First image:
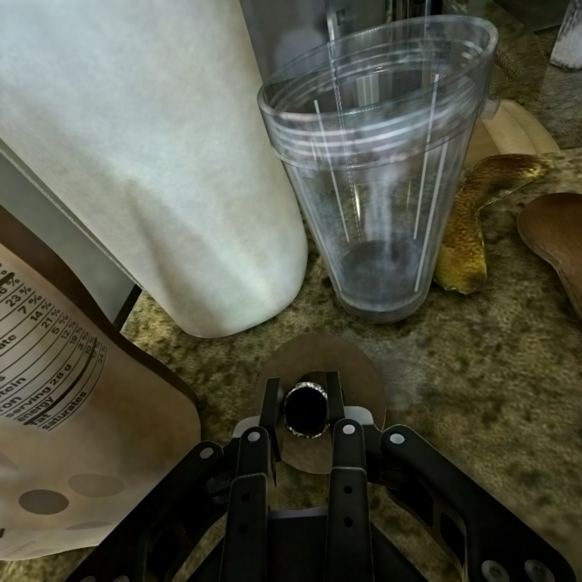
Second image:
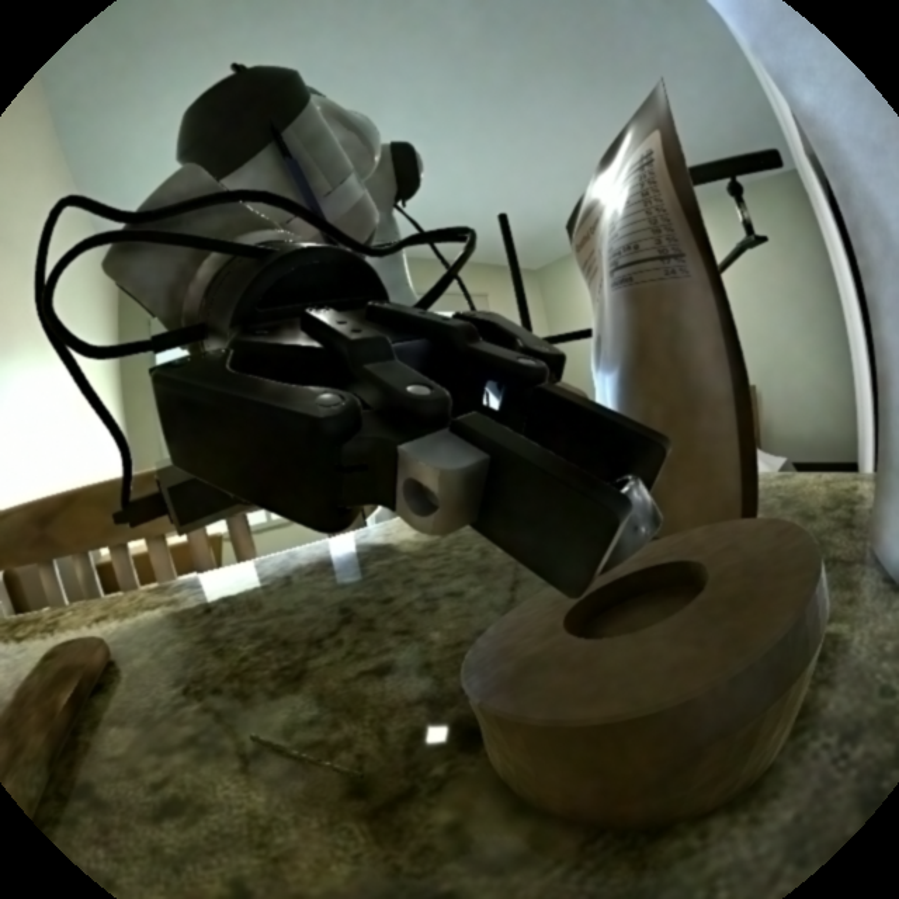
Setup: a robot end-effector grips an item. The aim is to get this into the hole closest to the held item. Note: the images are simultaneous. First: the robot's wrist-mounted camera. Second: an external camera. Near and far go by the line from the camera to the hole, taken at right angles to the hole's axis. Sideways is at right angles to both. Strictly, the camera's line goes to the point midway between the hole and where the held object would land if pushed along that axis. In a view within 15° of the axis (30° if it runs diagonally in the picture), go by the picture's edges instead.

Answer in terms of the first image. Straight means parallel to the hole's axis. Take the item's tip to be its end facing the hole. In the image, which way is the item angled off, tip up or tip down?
Tip up
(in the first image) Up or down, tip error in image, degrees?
Up 6°
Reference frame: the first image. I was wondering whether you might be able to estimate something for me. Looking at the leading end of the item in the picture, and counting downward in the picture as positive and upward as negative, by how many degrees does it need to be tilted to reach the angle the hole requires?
+6°
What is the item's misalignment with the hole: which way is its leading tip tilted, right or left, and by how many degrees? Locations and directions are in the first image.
Left, 8 degrees
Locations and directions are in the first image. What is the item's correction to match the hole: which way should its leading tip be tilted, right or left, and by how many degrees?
Right, 8 degrees
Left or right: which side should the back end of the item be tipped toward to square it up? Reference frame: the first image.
Left
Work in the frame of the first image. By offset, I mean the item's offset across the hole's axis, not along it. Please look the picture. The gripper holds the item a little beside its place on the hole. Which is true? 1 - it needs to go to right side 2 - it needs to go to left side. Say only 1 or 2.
1
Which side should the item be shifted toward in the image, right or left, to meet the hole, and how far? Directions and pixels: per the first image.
Right, 3 mm
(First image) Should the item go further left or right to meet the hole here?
right
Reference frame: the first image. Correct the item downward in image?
No
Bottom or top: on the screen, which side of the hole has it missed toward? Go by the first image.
bottom
